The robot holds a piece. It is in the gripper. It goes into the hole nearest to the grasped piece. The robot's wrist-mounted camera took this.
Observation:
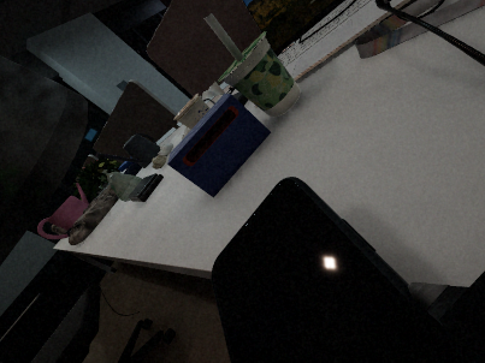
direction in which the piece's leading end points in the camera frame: [-0.39, -0.37, 0.84]
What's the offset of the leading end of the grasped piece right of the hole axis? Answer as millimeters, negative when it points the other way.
7.5
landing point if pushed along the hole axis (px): [217, 151]
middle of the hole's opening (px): [211, 136]
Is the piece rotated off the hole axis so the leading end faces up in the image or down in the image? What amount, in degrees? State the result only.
up, 12°
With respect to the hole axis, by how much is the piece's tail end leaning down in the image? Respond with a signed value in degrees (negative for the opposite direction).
12
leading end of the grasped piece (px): [251, 220]
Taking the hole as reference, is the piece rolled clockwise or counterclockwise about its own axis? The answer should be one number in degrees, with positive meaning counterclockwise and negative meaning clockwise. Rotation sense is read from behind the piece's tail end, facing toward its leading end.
6
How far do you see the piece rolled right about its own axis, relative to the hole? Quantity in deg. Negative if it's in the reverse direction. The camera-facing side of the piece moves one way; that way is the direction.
-6
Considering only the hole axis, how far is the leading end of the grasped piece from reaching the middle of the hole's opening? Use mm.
Can't tell exactly when looking along the axis: probably 161 to 192 mm. A look from the side would help.
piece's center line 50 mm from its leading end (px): [293, 299]
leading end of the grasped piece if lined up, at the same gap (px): [239, 190]
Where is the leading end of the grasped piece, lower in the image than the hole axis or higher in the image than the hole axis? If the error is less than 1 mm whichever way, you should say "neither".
lower
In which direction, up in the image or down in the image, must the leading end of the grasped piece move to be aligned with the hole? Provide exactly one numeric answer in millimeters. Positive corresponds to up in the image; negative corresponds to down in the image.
21.0
